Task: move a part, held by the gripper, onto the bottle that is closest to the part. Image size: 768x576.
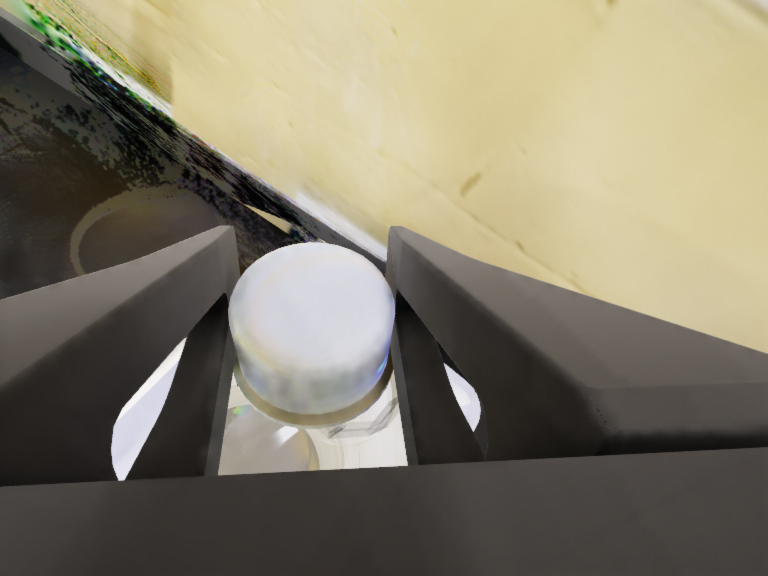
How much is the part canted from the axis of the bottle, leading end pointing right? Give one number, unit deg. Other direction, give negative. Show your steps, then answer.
Leading end at [314, 353]
10 mm back along its center line: [313, 325]
If it were straight, that would be at [325, 338]
The difference has a component of 11.3 px left
At about 5.25 px/mm, that's 11.3 / 5.25 = 2.2 mm
Its back end leans asin(2.2 / 10) = 13° that way, so its leading end points right
=> 13
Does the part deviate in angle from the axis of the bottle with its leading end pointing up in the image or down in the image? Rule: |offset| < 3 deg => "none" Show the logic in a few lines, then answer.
Leading end at [314, 353]
10 mm back along its center line: [313, 325]
If it were straight, that would be at [325, 338]
The difference has a component of 13.1 px up in the image
At about 5.03 px/mm, that's 13.1 / 5.03 = 2.6 mm
Its back end leans asin(2.6 / 10) = 15° that way, so its leading end points down in the image
=> Down
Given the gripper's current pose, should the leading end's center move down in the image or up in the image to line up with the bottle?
Down
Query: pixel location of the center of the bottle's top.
[360, 372]
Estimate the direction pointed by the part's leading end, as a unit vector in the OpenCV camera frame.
[-0.08, 0.63, 0.77]
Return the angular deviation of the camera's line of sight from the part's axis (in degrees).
32 deg
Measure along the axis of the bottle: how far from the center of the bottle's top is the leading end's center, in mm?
6.2 mm
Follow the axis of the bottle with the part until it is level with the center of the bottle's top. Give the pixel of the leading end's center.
[309, 361]
